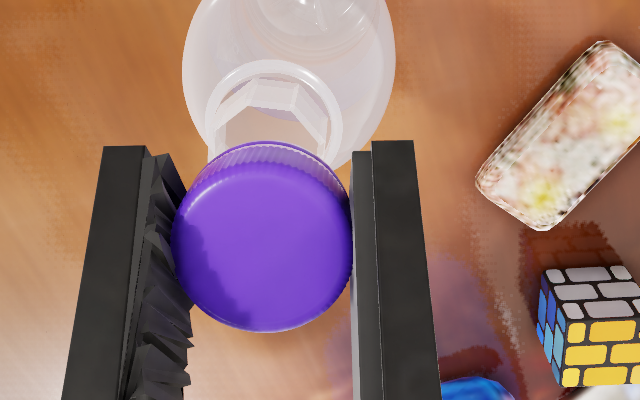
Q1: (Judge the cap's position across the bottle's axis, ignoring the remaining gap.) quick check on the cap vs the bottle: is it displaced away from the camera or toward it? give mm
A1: away from the camera, 4.8 mm

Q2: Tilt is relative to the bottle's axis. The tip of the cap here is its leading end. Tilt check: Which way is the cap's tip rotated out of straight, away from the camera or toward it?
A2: The tip is rotated 10° away from the camera.

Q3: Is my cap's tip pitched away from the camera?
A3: Yes.

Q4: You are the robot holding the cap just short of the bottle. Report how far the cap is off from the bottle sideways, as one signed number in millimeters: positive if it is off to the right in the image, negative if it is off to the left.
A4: +3.4 mm
